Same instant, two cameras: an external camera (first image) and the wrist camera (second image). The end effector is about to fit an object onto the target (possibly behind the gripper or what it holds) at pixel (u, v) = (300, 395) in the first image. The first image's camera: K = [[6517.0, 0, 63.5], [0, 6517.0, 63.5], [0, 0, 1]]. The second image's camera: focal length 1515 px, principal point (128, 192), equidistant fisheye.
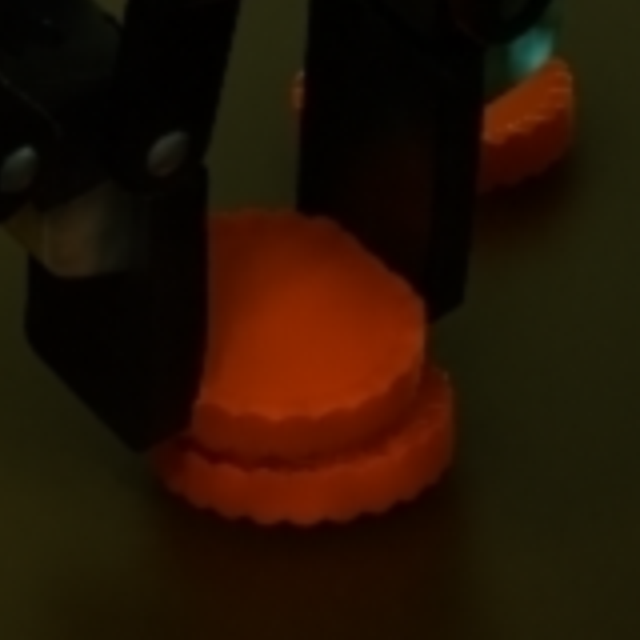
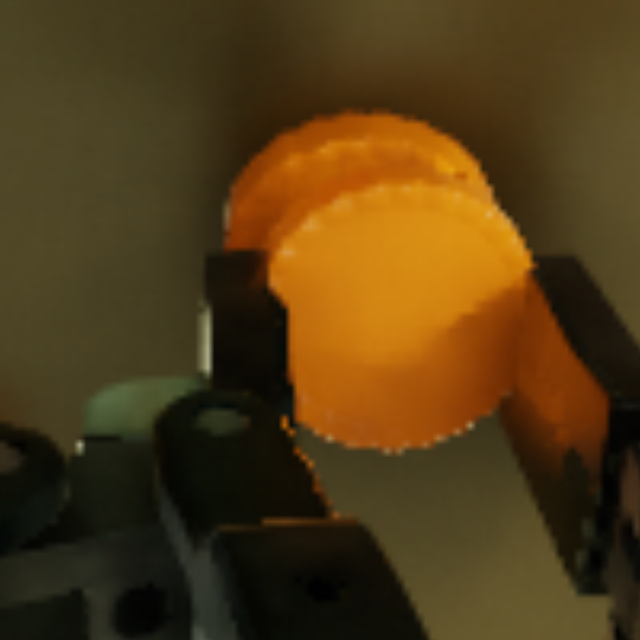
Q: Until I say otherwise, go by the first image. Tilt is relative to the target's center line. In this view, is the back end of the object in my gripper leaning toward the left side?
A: No
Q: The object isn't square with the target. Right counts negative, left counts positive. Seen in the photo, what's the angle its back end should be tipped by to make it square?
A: 6°
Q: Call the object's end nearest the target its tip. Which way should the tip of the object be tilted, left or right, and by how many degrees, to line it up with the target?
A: Right, 6 degrees
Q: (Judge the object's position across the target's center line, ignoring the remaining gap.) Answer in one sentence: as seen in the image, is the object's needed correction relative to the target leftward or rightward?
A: Its needed correction is rightward.
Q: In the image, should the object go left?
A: No
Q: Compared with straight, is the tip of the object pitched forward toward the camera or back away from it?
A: The tip is pitched back away from the camera.
